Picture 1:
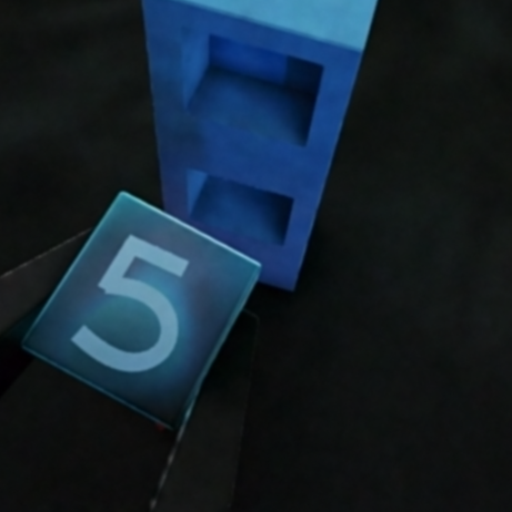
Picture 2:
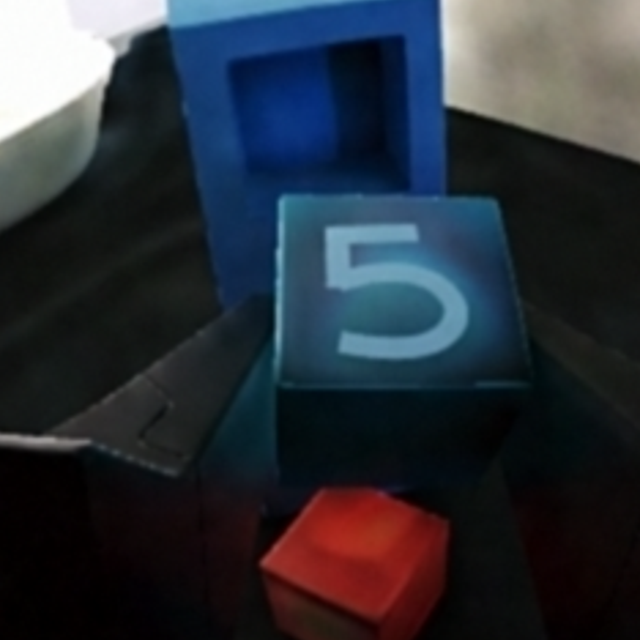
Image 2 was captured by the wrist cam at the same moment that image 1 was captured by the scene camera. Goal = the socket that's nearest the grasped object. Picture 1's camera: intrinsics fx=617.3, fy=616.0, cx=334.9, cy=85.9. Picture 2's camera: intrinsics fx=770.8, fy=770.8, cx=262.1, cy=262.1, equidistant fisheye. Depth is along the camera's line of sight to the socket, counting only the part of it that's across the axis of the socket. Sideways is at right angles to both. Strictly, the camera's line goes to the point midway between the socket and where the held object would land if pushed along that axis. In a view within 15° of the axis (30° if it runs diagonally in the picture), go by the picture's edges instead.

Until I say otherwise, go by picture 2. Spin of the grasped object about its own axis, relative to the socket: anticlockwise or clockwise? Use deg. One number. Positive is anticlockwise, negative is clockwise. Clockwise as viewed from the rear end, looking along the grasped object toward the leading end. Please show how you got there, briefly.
Across its leading end, its midline runs from (280, 262) to (477, 264)
Matched to the socket, that would run from (280, 267) to (478, 259)
So it's rolled about 5° clockwise
Answer: -5

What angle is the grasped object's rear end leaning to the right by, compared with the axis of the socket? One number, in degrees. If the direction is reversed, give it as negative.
-16

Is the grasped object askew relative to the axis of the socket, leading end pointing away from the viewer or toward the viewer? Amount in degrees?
Toward, 12 degrees

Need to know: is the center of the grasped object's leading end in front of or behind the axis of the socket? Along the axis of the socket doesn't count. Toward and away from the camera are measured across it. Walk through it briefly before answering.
Picture 2: leading end at (380, 263), socket at (324, 128)
Picture 1: leading end at (196, 238), socket at (248, 91)
Let g be the gap along the axis, d the offset away from picture 2's camera, and s the offset to the right in picture 2
s ≈ -1.6 mm
In picture 2 it looks 21.6 mm out along the axis: 0.44 g + 0.9 d + 0.01 s = 21.6
In picture 1 it looks 32.2 mm out along the axis: 0.8 g + 0.52 d - 0.3 s = 32.2
Solving: g = 35.2 mm, d = 6.8 mm
Answer: Behind

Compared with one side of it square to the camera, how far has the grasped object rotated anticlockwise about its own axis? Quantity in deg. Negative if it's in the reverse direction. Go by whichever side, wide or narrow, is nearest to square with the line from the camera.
-9

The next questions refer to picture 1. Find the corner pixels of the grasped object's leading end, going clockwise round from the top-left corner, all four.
(120, 189), (262, 265), (257, 278), (142, 217)

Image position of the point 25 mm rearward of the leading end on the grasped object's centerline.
(127, 357)

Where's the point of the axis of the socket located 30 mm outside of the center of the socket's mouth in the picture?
(202, 199)

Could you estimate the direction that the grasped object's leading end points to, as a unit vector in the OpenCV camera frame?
[0.44, -0.81, 0.40]

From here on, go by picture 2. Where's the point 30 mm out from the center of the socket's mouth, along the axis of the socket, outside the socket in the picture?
(365, 207)

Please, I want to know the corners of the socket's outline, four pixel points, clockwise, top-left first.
(225, 60), (404, 33), (411, 190), (249, 218)

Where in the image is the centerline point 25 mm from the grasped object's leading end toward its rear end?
(391, 411)

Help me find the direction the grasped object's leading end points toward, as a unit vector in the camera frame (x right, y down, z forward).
[0.03, -0.77, 0.63]

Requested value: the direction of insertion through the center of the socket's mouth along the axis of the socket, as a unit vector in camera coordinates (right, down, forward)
[-0.13, -0.55, 0.83]

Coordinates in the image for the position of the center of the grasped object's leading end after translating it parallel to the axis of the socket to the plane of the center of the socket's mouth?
(331, 160)

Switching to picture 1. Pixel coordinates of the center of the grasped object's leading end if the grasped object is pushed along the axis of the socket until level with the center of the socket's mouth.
(249, 109)

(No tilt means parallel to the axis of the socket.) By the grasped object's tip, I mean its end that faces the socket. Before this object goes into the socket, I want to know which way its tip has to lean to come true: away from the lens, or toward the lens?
Away from the lens

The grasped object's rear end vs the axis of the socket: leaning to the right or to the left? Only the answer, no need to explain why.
Left

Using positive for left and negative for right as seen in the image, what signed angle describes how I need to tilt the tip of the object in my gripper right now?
8°
